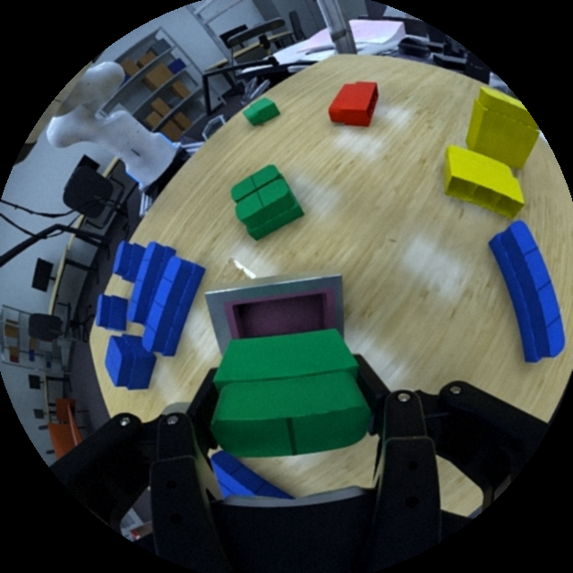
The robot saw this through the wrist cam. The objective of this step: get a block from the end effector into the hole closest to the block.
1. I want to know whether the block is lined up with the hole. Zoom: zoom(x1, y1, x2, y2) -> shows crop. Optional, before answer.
zoom(140, 270, 380, 510)
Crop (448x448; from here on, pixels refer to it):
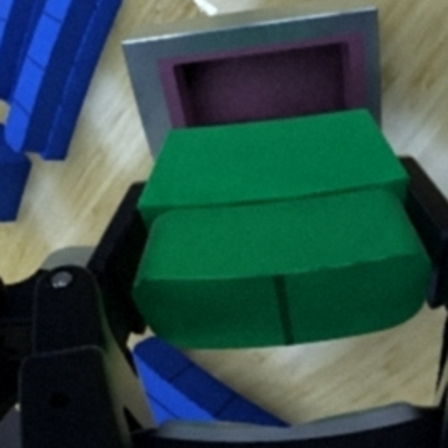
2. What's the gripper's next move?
Move the block 13.5 mm toward the camera. Then slide it straight in.
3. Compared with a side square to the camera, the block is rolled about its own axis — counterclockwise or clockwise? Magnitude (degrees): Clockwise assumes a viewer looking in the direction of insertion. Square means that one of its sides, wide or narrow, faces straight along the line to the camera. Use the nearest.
Counterclockwise, 2°
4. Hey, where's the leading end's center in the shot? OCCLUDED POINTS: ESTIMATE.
(272, 163)
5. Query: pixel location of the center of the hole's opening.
(265, 94)
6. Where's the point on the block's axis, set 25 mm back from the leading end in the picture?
(276, 212)
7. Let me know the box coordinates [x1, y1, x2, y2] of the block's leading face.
[167, 107, 368, 206]
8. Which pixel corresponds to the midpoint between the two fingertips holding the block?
(275, 198)
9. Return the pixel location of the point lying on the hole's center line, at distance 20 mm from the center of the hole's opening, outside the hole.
(268, 119)
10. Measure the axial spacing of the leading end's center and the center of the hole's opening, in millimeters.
24.7 mm
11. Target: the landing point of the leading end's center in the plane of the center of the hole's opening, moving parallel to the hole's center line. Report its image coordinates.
(269, 126)
